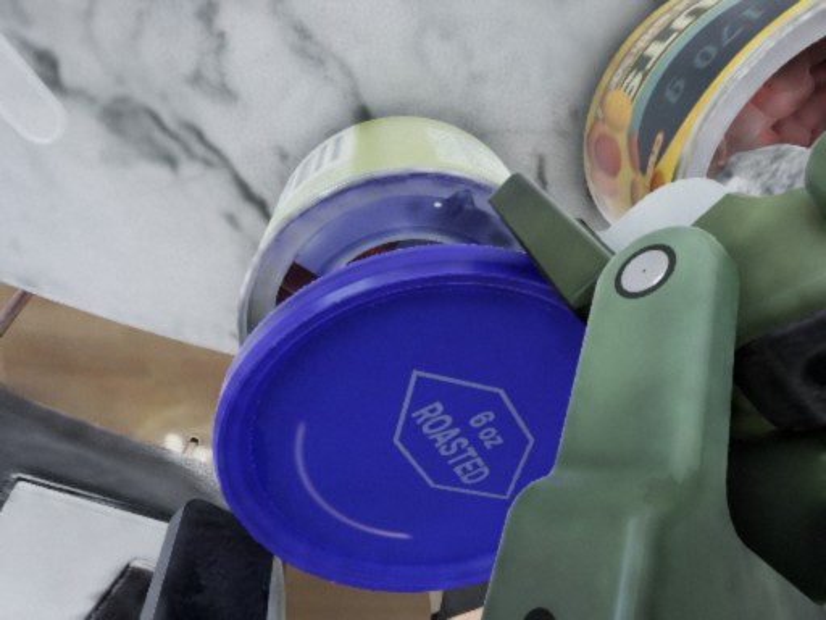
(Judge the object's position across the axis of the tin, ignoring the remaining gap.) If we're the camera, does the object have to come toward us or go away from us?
toward us
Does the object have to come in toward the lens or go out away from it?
in
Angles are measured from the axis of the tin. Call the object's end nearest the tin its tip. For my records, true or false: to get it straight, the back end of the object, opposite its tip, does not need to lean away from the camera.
True
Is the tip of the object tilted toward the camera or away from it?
toward
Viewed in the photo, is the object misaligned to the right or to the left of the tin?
Right
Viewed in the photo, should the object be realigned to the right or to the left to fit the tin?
Left
